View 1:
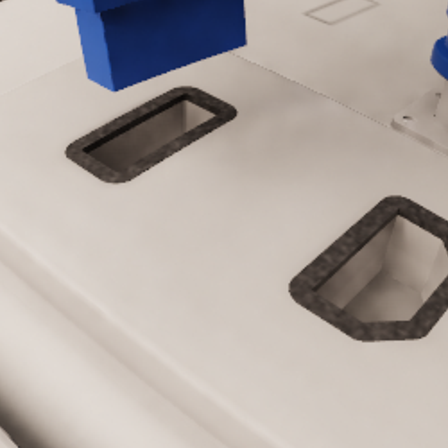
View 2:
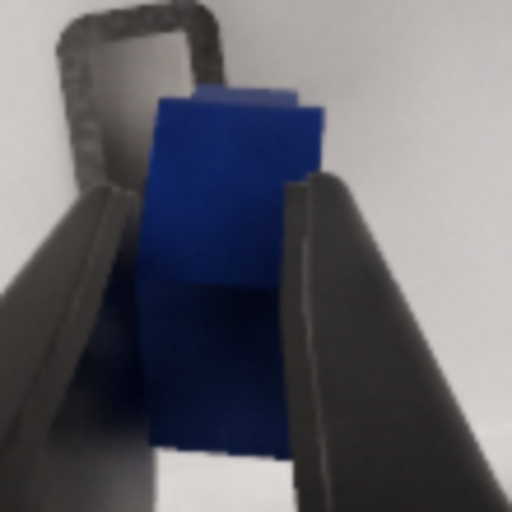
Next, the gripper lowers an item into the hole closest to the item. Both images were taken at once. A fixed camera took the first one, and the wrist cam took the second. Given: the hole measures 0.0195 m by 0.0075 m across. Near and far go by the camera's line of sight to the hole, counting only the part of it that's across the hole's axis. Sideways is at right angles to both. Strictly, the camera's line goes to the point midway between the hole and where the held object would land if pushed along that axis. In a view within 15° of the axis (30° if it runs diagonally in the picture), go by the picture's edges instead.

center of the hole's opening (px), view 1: (154, 129)
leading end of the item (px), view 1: (168, 60)
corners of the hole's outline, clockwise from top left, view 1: (79, 149), (185, 92), (223, 111), (117, 173)
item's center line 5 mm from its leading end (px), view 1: (163, 20)
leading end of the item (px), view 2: (236, 222)
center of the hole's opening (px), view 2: (155, 167)
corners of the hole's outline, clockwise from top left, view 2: (85, 44), (188, 27), (221, 282), (123, 298)
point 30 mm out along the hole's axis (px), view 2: (203, 298)
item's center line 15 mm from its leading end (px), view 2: (225, 299)
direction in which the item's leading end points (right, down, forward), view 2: [0.16, -0.35, 0.92]
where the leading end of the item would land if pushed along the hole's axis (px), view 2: (213, 175)
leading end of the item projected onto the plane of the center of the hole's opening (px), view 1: (168, 145)

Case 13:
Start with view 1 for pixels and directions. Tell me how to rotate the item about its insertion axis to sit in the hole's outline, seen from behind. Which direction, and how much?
Counterclockwise, 11 degrees

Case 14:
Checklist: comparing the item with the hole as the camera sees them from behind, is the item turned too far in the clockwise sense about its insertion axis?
Yes

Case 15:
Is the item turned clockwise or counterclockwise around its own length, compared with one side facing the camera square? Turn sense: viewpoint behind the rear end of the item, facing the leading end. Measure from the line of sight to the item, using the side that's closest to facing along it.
counterclockwise

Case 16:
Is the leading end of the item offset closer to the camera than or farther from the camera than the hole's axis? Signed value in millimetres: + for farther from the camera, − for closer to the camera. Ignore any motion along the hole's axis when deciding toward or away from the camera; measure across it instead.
-3.9

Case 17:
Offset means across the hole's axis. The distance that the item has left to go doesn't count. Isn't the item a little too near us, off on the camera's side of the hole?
Yes

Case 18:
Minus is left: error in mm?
1.9 mm

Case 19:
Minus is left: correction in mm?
-1.9 mm

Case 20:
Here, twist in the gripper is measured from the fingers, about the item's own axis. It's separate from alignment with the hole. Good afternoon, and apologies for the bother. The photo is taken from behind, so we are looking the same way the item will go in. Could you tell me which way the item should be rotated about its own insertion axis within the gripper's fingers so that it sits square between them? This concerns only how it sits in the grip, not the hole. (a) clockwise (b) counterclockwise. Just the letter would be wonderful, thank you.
b

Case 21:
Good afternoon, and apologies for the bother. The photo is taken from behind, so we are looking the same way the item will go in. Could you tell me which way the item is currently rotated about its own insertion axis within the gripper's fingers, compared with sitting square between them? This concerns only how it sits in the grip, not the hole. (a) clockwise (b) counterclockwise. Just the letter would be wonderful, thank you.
a

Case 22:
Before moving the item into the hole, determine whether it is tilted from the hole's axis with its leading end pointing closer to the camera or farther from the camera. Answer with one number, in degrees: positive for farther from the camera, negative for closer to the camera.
-8

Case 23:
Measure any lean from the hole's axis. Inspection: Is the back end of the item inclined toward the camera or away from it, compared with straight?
The back end is inclined 8° away from the camera.
